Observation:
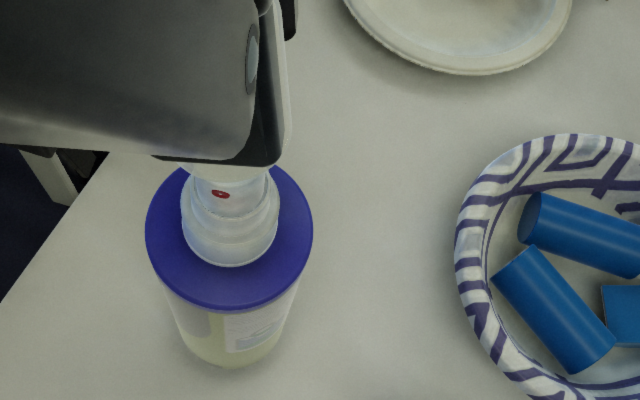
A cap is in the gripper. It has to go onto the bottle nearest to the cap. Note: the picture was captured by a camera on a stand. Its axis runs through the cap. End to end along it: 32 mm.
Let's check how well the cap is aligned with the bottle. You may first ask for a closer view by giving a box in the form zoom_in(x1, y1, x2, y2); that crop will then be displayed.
zoom_in(100, 0, 380, 280)
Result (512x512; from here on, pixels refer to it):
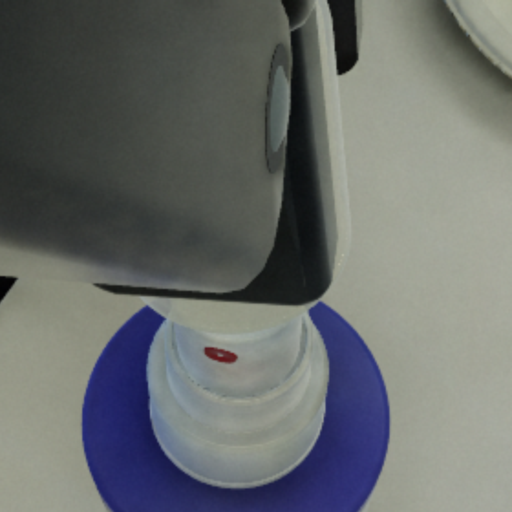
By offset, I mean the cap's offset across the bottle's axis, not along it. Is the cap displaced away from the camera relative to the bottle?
No
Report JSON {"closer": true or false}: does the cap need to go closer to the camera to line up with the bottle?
{"closer": false}
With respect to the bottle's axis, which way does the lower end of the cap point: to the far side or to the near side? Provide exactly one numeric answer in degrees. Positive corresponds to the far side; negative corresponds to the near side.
-7
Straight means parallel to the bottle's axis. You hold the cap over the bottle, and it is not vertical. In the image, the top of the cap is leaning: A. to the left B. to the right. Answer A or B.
A
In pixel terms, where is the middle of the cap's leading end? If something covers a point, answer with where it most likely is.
(235, 234)
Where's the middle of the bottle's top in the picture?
(237, 280)
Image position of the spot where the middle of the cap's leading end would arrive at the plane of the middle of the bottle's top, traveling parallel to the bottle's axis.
(236, 325)
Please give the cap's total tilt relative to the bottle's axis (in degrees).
8°
